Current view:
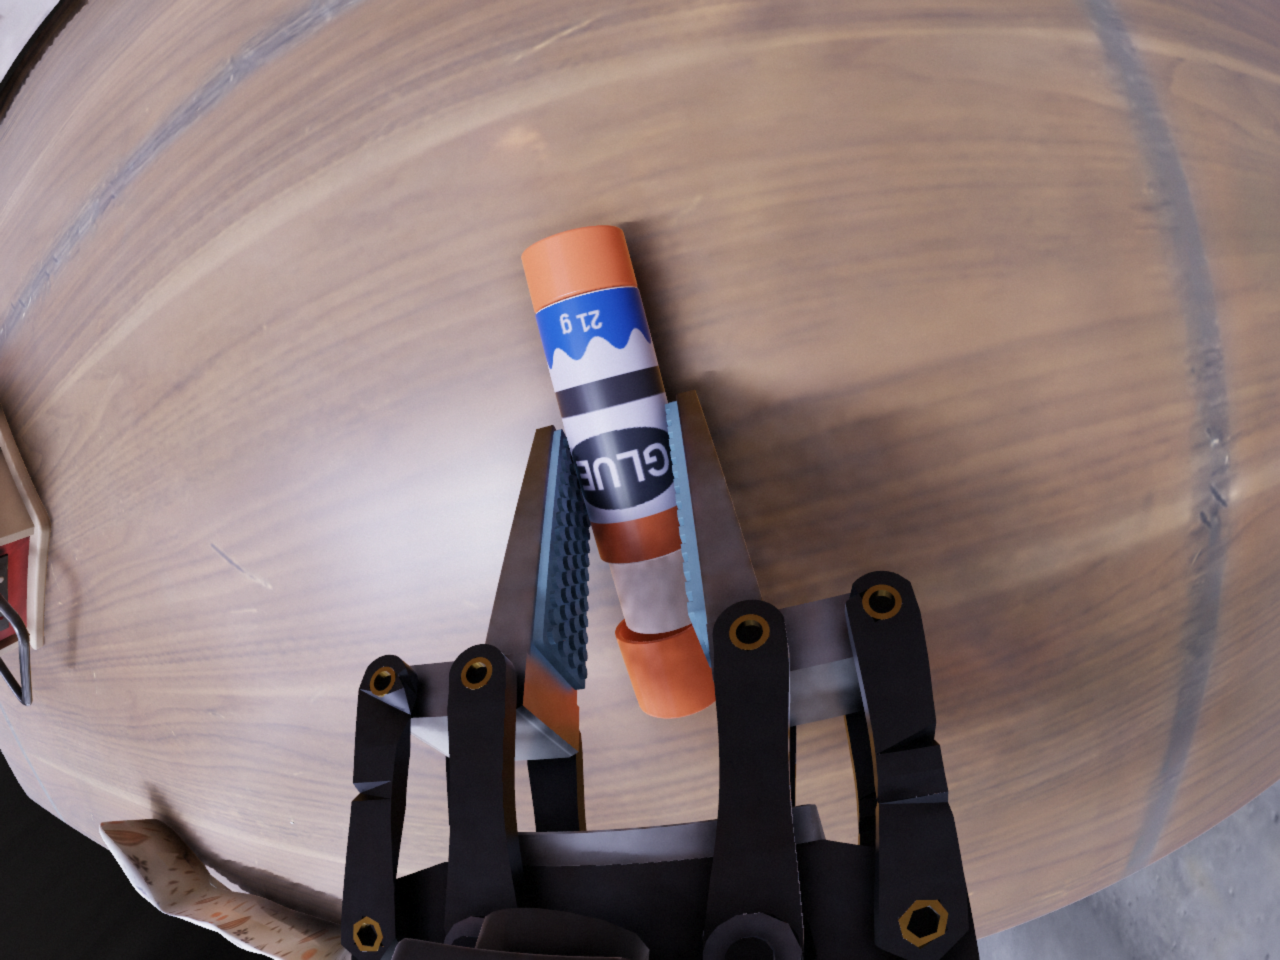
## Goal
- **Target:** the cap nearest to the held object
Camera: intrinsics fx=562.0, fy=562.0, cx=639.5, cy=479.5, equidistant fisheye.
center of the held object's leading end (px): [667, 613]
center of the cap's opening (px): [660, 620]
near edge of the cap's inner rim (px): [665, 637]
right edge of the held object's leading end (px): [708, 601]
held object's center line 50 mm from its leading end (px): [620, 431]
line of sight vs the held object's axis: 66.1°
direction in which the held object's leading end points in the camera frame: [0.25, 0.95, 0.17]
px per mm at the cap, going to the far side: 1.4
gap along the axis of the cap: 2.3 mm
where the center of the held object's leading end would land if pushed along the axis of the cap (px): [669, 620]
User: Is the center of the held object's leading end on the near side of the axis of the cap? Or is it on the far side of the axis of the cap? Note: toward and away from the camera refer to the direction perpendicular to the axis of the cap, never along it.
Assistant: near side
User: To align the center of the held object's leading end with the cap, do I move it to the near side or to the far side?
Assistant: far side
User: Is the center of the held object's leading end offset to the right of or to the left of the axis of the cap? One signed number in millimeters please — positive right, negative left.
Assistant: +2.3
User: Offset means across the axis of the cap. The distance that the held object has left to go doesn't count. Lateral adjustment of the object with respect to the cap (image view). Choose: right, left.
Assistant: Left
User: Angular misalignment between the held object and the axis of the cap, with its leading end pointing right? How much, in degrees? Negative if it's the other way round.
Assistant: -1.2
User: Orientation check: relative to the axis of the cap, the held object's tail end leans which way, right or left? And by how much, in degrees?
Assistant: right, 1.2°
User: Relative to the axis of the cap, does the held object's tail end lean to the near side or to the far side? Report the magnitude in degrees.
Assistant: near side, 1.0°
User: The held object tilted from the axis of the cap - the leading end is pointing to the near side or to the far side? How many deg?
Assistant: far side, 1.0°
